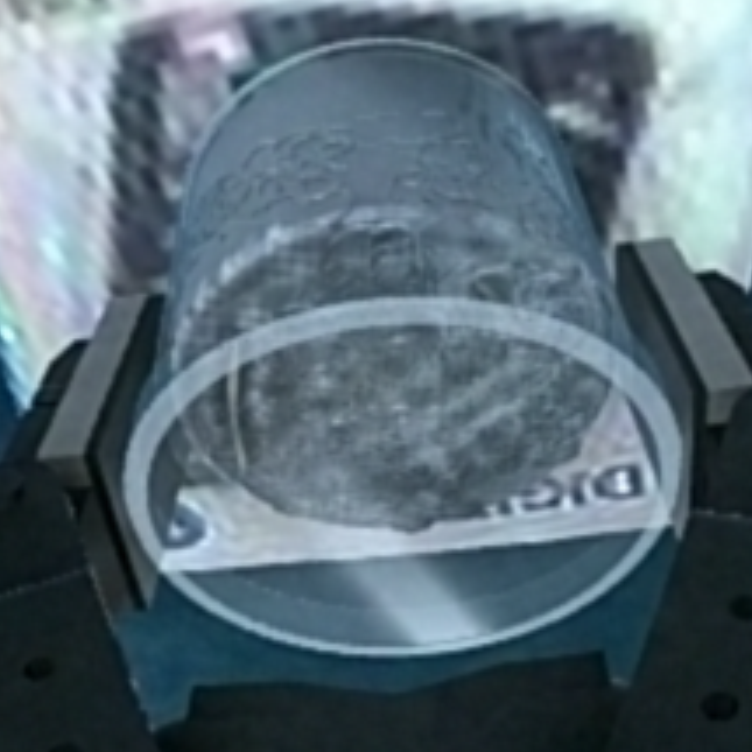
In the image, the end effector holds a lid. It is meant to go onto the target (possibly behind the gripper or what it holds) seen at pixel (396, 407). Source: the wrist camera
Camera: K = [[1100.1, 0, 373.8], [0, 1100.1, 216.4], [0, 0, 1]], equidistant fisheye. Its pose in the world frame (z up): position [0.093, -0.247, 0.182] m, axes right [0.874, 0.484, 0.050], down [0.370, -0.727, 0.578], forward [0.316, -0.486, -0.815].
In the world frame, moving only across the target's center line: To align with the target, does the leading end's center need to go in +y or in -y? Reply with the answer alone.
-y
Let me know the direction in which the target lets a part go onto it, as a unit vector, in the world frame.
[0.00, 0.00, -1.00]
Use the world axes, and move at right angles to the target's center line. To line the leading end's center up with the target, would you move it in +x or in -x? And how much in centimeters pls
+x, 0.1 cm
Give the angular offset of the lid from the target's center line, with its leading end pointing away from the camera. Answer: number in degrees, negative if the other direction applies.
-1
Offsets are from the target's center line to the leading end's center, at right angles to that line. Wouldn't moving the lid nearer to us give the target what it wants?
No
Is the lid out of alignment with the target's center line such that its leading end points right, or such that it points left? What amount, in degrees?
Right, 1 degree
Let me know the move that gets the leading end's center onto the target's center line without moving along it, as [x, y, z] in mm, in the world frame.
[1.2, -2.1, 0.0]
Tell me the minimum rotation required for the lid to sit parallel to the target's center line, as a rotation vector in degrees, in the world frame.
[-2, 1, 0]
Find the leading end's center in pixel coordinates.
(402, 464)
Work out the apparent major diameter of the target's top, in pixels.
484 px
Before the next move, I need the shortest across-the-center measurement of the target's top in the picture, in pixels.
343 px
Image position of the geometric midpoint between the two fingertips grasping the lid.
(397, 341)
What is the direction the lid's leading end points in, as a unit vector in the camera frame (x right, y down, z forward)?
[-0.03, -0.59, 0.80]
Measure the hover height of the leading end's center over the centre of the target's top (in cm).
1.1 cm
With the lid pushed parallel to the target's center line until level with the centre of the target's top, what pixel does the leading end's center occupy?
(396, 392)
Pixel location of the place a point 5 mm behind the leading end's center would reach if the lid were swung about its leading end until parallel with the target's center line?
(405, 499)
